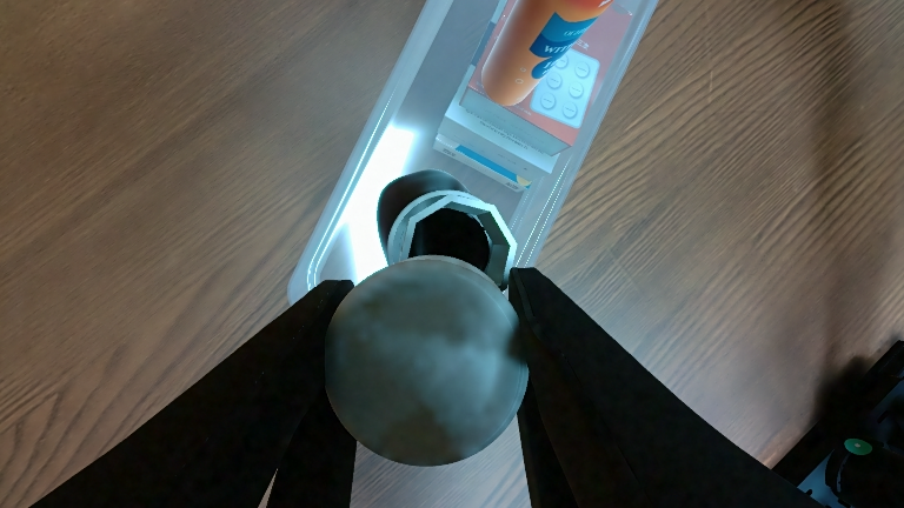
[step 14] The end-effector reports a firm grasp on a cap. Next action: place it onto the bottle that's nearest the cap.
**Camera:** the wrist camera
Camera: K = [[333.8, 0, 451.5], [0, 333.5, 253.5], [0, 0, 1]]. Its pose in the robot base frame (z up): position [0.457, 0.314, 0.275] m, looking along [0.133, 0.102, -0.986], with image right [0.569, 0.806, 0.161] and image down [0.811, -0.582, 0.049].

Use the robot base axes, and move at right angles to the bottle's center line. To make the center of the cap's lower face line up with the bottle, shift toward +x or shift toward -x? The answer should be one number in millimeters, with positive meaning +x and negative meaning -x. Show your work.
Move to the right ≈ 6.1 mm, along [0.58, 0.82, 0.00]
Move toward the bottom of the picture ≈ -14.6 mm, along [0.82, -0.58, 0.00]
x: 6.1 × 0.58 + -14.6 × 0.82 = -8.4 mm
Answer: -8.4
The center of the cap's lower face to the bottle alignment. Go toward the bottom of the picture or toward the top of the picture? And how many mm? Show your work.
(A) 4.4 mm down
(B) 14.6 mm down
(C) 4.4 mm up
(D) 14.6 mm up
Leading end at [432, 336], bottle at [459, 254]
Gap along the axis ≈ 6.2 mm
Pushed straight on, it lands at [429, 327]
Its miss has a component of 72.0 px toward the bottom of the picture
Scale that way ≈ 4.92 px/mm
Offset = 72.0 / 4.92 = 14.6 mm
Answer: D
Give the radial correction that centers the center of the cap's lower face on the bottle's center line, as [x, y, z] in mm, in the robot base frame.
[-8.4, 13.5, 0.0]
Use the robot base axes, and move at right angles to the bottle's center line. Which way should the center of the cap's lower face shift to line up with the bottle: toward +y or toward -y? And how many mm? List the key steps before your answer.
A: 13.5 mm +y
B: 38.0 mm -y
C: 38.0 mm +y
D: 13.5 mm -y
Move to the right ≈ 6.1 mm, along [0.58, 0.82, 0.00]
Move toward the bottom of the picture ≈ -14.6 mm, along [0.82, -0.58, 0.00]
y: 6.1 × 0.82 + -14.6 × -0.58 = 13.5 mm
Answer: A
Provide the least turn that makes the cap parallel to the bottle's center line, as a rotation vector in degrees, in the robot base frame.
[-7, 8, 0]
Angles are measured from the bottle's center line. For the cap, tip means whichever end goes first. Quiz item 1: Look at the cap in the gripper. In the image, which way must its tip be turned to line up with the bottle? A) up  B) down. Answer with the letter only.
A
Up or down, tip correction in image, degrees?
Up 2°
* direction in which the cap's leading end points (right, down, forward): [0.02, -0.01, 1.00]
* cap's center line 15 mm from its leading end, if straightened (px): [444, 367]
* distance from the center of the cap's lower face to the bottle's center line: 15.9 mm
